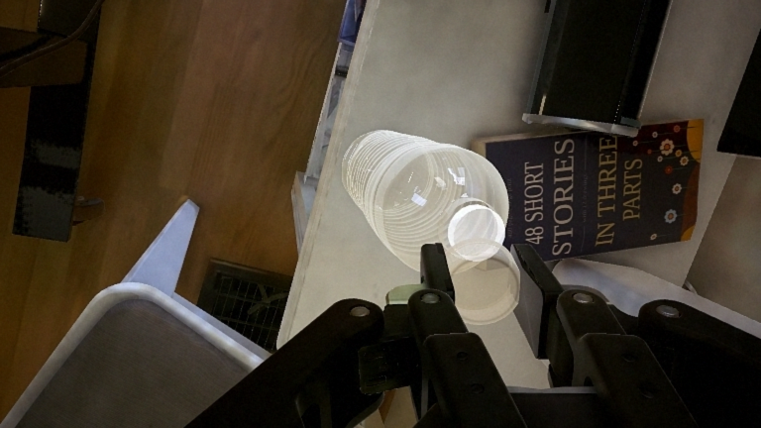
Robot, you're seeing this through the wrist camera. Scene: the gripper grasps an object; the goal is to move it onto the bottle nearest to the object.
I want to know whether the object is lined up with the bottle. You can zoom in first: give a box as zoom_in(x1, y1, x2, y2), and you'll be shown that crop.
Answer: zoom_in(330, 150, 540, 360)
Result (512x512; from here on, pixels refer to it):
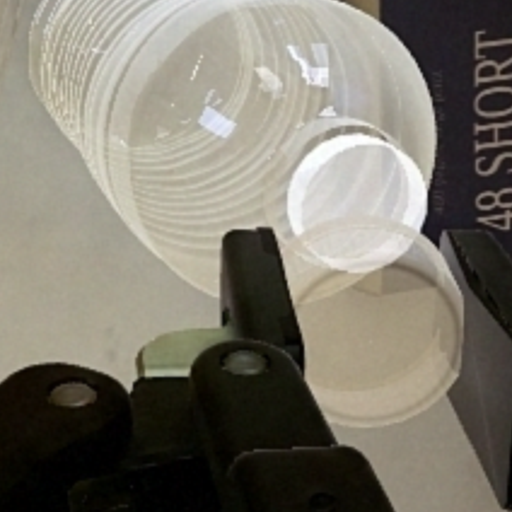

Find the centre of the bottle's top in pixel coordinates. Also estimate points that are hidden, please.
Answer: (364, 208)

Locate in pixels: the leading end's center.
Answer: (355, 305)

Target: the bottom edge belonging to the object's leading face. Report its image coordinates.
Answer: (349, 392)

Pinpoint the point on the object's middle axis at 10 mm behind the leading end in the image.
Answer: (369, 338)

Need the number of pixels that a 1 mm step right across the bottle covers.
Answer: 5.8

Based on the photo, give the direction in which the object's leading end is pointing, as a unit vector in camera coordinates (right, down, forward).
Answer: [0.01, -0.32, 0.95]

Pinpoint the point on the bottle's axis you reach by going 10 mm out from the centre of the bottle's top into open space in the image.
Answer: (391, 226)

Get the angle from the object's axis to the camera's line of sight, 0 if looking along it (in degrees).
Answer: 28 deg

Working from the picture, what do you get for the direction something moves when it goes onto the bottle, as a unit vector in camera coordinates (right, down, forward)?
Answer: [-0.20, -0.23, 0.95]

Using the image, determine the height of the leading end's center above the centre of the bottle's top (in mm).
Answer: 23.0 mm

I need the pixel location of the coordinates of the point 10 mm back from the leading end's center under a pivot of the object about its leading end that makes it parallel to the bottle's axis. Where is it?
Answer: (385, 331)

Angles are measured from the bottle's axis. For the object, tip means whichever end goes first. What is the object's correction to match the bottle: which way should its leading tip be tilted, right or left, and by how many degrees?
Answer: Left, 12 degrees

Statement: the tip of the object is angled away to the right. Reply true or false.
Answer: true

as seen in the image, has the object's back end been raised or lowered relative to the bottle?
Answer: it's been lowered.

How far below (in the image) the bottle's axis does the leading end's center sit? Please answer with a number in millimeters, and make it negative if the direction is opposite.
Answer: 7.1

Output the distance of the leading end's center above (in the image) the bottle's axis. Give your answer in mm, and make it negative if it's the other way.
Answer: -7.1
